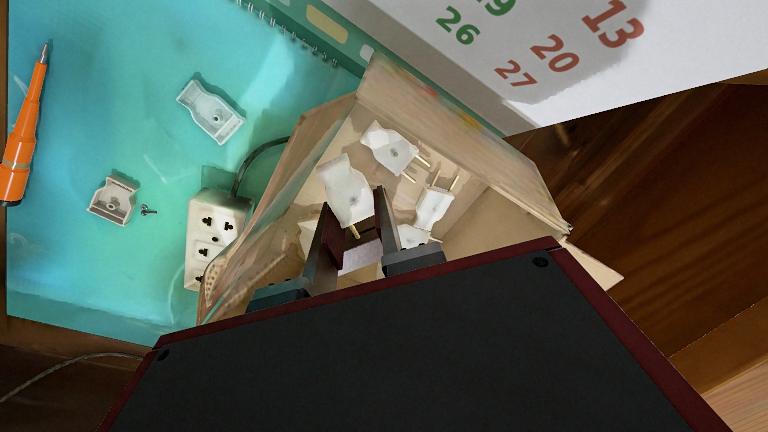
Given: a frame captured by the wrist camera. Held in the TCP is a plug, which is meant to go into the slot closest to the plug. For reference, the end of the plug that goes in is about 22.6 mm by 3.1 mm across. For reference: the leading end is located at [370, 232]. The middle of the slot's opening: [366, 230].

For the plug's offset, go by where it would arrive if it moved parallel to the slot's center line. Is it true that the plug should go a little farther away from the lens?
Yes
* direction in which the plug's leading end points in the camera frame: [0.35, 0.70, 0.62]
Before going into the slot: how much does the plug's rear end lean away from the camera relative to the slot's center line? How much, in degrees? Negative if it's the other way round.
-9
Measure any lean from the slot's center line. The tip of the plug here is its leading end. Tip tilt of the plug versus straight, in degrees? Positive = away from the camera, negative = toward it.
+9°
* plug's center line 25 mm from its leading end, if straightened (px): [355, 203]
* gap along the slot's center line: 1 mm
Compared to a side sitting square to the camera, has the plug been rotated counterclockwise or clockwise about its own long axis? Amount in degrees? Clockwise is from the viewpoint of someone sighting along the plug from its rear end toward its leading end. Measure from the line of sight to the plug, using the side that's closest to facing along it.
clockwise, 9°
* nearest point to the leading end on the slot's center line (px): [365, 229]
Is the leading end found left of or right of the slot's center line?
right
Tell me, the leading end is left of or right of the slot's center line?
right
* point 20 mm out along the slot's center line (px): [354, 209]
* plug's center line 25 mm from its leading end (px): [356, 207]
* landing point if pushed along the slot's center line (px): [371, 233]
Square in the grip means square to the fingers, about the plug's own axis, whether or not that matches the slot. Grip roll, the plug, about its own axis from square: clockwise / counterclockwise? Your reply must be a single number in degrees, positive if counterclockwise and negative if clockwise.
+8
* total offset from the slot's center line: 7 mm
